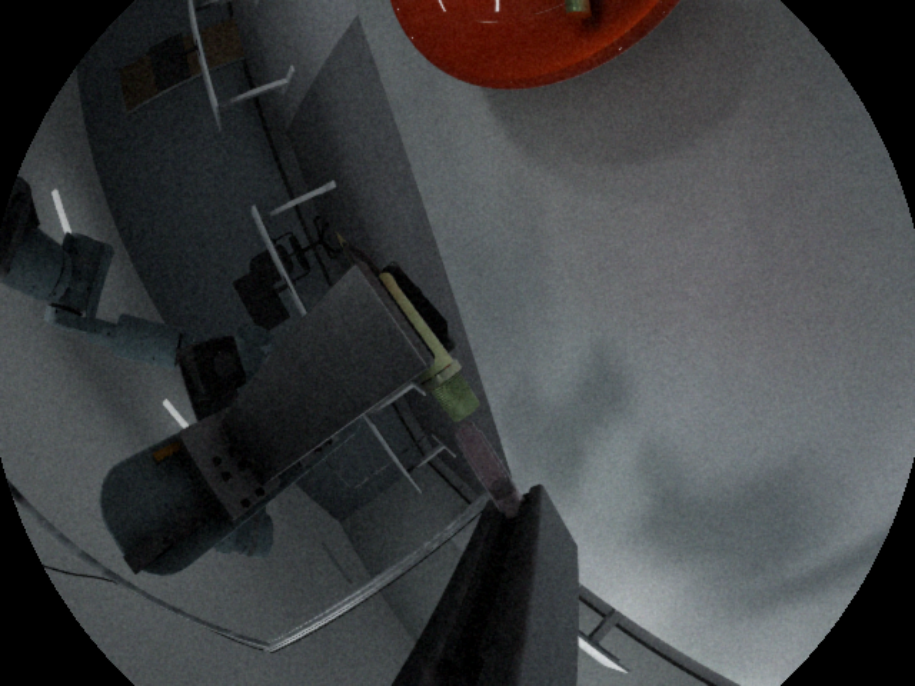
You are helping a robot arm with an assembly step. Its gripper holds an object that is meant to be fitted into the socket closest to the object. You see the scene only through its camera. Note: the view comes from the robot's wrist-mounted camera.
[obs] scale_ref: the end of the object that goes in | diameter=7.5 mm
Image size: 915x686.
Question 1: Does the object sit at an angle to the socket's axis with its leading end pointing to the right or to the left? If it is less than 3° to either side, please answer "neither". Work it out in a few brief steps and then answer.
Leading end at (463, 427)
20 mm back along its center line: (499, 484)
If it were straight, that would be at (505, 482)
The difference has a component of 6.2 px to the left
At about 3.64 px/mm, that's 6.2 / 3.64 = 1.7 mm
Its back end leans asin(1.7 / 20) = 5° that way, so its leading end points to the right
Answer: right
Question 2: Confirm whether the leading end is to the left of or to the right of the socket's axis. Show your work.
Leading end at (463, 427), socket at (467, 412)
Gap along the axis ≈ 2.6 mm
Pushed straight in, it lands at (457, 419)
Its miss has a component of 12.1 px to the left
Scale that way ≈ 3.88 px/mm
Offset = 12.1 / 3.88 = 3.1 mm
Answer: left
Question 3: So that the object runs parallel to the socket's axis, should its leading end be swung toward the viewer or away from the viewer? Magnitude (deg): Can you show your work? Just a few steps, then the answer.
Leading end at (463, 427)
20 mm back along its center line: (499, 484)
If it were straight, that would be at (505, 482)
The difference has a component of 1.5 px away from the viewer
At about 1.51 px/mm, that's 1.5 / 1.51 = 1.0 mm
Its back end leans asin(1.0 / 20) = 3° that way, so its leading end points toward the viewer
Answer: 3° away
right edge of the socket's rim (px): (478, 404)
